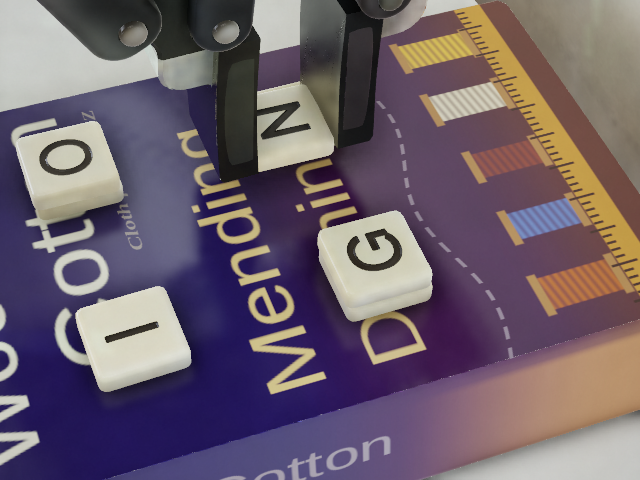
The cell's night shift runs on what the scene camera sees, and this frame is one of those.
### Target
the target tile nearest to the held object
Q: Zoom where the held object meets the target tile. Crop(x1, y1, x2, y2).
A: crop(140, 30, 390, 280)
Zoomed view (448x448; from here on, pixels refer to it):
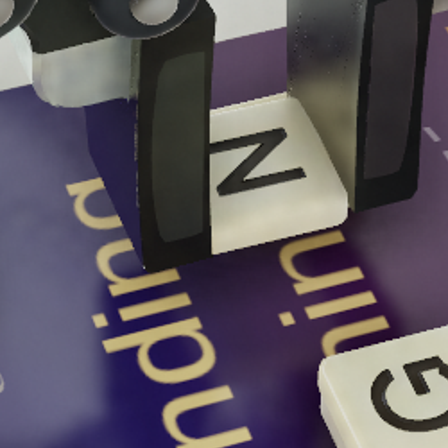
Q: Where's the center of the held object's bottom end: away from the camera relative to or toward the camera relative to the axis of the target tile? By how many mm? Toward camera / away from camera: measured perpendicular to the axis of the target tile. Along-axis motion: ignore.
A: Toward, 14 mm
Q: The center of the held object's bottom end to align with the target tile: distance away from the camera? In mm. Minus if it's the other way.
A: 14
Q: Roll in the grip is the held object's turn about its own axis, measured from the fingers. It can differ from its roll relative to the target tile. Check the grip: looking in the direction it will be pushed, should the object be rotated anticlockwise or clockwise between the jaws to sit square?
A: It should be rotated anticlockwise between the jaws.
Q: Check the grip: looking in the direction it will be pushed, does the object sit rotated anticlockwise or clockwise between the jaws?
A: It sits rotated clockwise between the jaws.
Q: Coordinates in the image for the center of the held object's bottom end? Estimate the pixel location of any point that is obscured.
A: (251, 185)
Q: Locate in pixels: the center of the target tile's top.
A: (275, 146)
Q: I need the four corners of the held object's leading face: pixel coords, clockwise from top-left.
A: (153, 148), (299, 116), (350, 223), (200, 259)
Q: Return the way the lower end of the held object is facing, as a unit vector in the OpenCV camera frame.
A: [-0.04, 0.62, 0.78]
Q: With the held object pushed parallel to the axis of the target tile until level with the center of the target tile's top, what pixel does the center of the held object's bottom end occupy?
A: (250, 222)
